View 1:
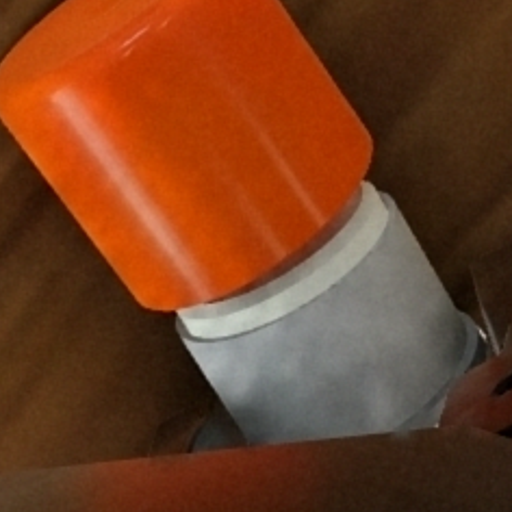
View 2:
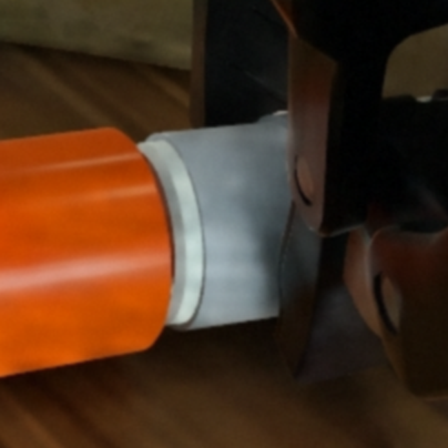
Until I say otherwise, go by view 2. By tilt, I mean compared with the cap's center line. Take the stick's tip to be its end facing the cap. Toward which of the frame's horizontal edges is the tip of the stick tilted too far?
Toward the top edge
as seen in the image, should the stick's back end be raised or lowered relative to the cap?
it should be raised.
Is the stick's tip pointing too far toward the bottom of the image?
No
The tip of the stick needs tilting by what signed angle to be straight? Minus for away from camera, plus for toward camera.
+4°
